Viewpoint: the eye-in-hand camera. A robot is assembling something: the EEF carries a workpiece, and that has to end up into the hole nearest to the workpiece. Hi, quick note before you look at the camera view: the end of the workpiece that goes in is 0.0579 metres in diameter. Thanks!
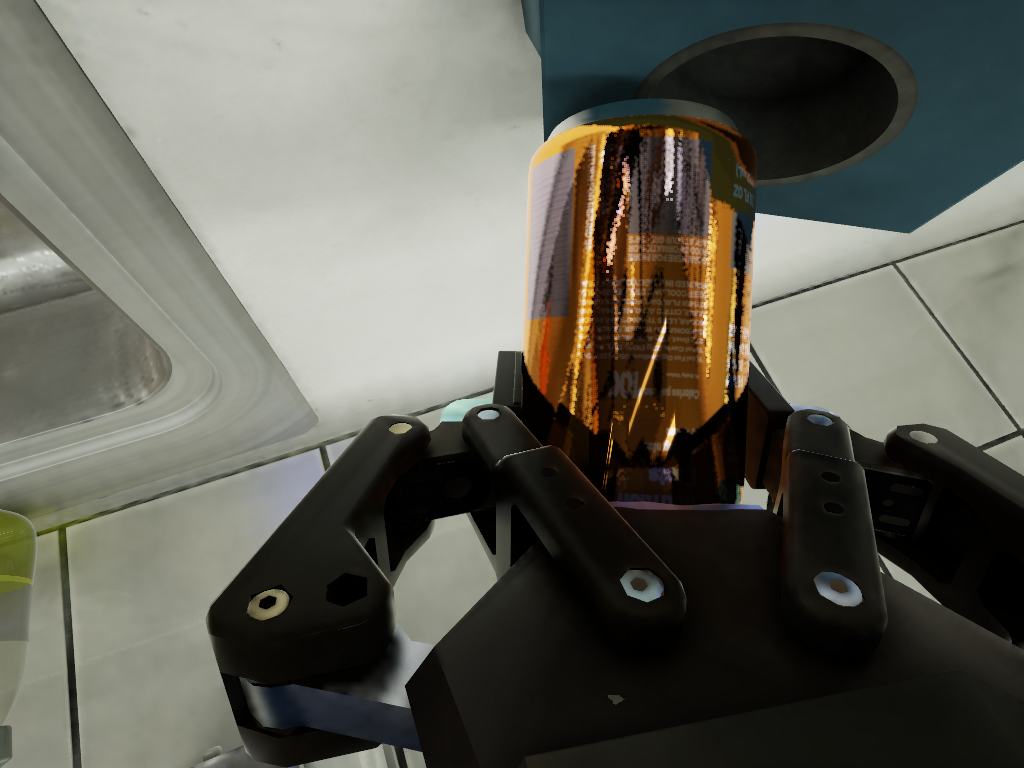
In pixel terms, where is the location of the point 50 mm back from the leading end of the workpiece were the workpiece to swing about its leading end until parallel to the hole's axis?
(609, 324)

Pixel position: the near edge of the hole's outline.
(787, 36)

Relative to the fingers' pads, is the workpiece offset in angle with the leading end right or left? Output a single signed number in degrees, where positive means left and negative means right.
-1

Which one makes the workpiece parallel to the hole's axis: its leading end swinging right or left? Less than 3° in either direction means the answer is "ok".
right

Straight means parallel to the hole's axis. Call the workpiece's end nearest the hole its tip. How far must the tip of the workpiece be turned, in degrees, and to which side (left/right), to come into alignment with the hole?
6 degrees, right

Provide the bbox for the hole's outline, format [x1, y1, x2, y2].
[643, 37, 898, 180]

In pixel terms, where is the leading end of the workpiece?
(639, 141)

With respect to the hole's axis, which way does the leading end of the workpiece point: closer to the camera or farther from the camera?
closer

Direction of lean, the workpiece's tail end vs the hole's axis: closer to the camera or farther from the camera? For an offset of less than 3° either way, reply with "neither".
farther

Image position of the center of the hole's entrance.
(759, 122)

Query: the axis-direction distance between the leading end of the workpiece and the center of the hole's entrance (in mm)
7.5 mm

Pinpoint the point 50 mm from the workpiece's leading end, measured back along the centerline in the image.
(632, 331)

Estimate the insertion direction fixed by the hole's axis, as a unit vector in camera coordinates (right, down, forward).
[0.18, -0.98, 0.12]

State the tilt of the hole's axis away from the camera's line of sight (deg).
57°

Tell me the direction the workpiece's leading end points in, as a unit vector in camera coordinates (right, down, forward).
[0.03, -1.00, -0.01]

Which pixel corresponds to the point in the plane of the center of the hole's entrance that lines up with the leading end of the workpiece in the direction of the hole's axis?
(643, 115)

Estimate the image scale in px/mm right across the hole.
4.2

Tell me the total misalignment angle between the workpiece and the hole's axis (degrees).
11°
